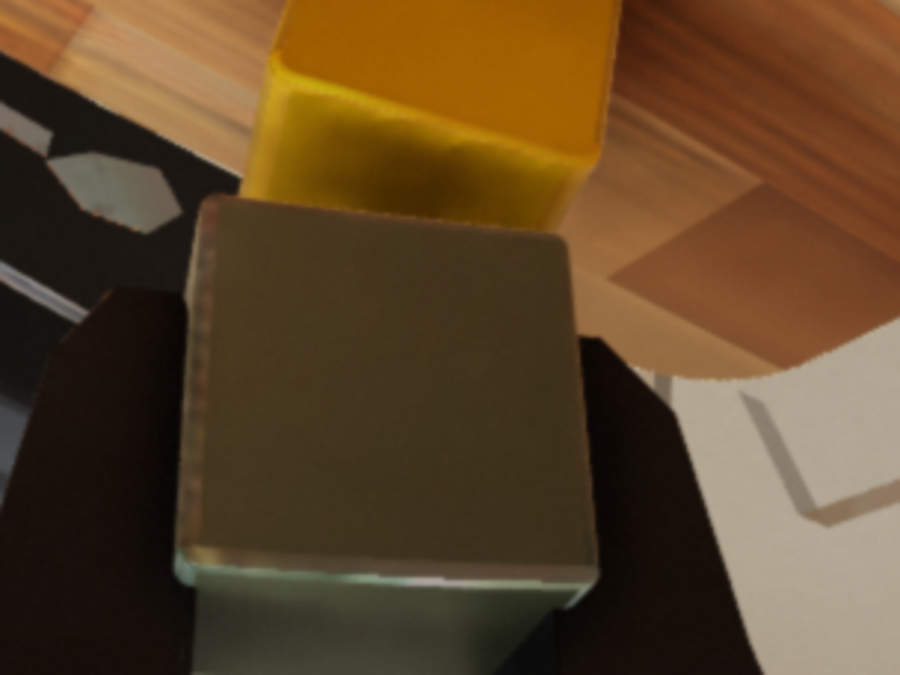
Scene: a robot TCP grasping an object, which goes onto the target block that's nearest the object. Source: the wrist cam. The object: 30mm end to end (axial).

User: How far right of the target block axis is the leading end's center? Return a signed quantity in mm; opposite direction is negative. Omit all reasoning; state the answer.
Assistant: -2

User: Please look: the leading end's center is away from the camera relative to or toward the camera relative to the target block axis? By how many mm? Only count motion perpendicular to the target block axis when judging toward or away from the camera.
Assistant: 0 mm

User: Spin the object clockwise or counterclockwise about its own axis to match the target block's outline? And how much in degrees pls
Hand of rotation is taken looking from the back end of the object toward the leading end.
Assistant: 0°

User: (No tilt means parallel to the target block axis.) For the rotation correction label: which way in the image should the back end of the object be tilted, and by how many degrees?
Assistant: Left, 12°

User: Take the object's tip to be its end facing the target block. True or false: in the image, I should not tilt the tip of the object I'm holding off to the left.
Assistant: True
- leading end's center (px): x=355, y=300
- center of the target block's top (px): x=395, y=216
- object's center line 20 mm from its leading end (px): x=357, y=517
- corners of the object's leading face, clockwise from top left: x=200, y=185, x=571, y=223, x=479, y=388, x=172, y=363
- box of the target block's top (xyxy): [228, 73, 595, 331]
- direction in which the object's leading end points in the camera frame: [-0.04, -0.76, 0.65]
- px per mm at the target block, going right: 11.1

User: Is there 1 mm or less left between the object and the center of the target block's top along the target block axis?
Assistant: no
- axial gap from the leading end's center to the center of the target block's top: 10 mm
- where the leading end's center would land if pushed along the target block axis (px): x=378, y=209
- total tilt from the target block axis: 12°
